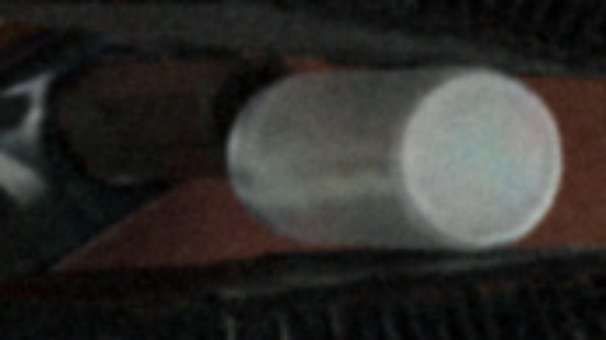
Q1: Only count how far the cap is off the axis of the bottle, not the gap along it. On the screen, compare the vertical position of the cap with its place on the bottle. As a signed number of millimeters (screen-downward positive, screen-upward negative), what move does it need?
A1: -4.0 mm
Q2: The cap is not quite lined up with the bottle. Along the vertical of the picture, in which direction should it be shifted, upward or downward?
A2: Upward
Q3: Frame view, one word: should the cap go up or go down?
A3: up
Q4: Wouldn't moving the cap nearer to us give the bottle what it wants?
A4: Yes
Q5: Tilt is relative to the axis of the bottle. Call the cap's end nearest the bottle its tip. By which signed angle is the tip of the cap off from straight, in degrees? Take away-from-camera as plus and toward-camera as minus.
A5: +3°
